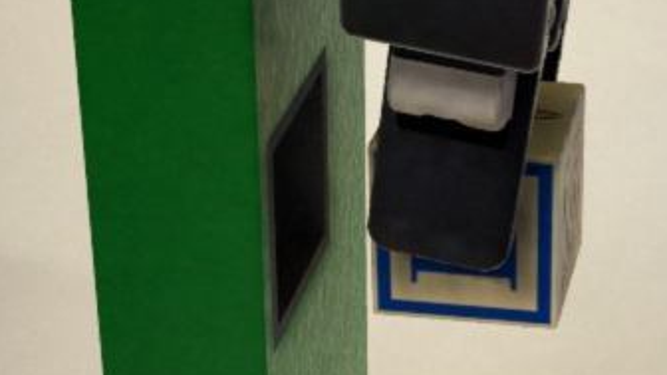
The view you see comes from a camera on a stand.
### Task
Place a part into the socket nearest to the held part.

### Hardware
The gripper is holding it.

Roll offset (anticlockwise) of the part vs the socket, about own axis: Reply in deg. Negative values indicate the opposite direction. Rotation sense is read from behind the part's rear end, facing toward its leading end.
-2
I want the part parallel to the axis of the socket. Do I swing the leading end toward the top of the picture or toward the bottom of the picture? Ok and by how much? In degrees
Up, 1°
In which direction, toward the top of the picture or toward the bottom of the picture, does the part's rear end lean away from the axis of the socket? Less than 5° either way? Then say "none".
none
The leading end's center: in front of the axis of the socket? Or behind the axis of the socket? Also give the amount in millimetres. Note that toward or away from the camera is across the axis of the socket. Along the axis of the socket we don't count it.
Behind, 5.2 mm
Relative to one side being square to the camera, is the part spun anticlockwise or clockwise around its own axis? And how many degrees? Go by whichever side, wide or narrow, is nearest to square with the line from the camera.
Anticlockwise, 26°
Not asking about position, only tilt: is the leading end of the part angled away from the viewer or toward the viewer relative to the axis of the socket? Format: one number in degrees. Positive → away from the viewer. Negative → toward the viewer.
1
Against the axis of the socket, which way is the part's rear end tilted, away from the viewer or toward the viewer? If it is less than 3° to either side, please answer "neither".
neither
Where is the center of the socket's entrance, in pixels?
[300, 196]
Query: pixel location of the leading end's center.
[390, 190]
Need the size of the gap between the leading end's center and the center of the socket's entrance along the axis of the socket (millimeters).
13.4 mm
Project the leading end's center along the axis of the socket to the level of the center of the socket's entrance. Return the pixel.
[309, 182]
